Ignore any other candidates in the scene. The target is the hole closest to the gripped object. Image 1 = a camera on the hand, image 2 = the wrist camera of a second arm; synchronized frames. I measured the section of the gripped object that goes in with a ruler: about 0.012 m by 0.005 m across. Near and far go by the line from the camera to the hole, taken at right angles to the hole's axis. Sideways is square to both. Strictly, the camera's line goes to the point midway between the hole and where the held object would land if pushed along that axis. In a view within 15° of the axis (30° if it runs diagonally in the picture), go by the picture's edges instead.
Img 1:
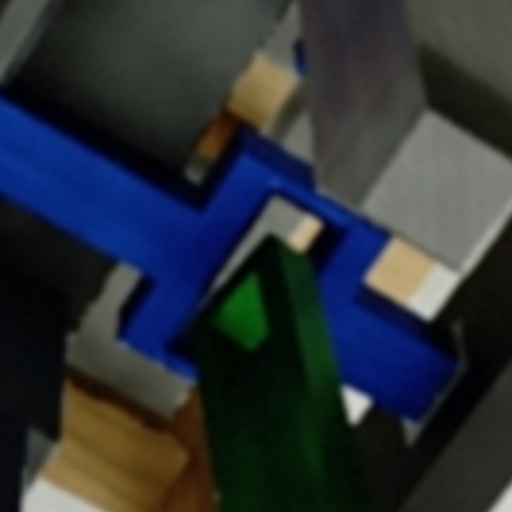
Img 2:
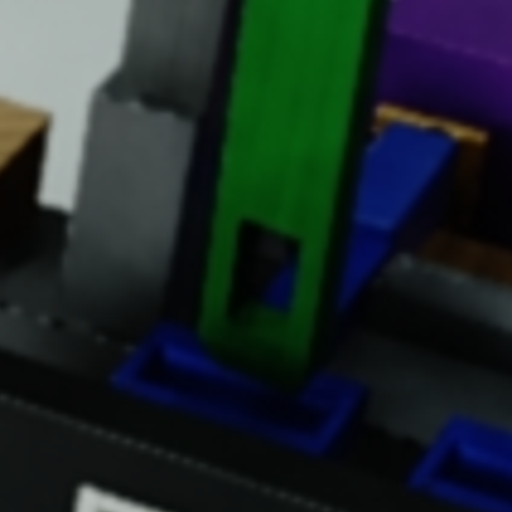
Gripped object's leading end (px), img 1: [245, 272]
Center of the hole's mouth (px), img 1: [254, 290]
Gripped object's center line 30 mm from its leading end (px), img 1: [283, 454]
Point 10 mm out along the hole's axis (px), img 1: [257, 341]
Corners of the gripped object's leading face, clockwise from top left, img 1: [267, 222], [294, 241], [223, 321], [196, 302]
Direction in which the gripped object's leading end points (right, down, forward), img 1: [-0.18, -0.65, 0.74]
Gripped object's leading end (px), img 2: [258, 377]
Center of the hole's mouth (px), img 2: [236, 388]
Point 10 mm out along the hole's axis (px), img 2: [252, 305]
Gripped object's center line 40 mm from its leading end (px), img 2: [310, 44]
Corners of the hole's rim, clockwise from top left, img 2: [164, 345], [335, 400], [311, 434], [138, 376]
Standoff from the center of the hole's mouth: 0.9 mm
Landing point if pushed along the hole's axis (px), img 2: [257, 384]
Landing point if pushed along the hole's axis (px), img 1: [245, 267]
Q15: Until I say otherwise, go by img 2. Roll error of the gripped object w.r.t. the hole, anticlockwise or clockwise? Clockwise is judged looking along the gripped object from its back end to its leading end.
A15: Clockwise
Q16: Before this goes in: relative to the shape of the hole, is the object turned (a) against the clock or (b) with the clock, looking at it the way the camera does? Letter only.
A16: b
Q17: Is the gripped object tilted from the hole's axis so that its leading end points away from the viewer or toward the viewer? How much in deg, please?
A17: Away, 5°
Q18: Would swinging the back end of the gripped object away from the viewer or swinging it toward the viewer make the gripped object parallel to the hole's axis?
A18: Away
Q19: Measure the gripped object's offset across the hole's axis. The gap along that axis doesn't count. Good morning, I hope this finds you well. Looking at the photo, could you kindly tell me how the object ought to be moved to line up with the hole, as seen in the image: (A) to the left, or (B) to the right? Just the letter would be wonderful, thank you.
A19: A
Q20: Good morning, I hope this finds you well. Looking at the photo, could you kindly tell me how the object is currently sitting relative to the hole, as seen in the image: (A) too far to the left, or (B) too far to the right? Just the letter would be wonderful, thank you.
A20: B
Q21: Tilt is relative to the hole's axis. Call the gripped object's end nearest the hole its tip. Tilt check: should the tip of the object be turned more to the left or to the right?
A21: left
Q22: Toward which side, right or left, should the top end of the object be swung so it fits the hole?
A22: right
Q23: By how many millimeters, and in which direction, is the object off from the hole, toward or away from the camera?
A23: 1.5 mm away from the camera
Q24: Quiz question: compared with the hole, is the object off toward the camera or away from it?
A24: Away from it
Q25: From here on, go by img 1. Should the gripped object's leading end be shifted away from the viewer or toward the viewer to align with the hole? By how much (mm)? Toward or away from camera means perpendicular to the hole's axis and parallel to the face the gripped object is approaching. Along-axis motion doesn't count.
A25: Away, 2.3 mm
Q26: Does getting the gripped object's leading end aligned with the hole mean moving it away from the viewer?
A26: Yes
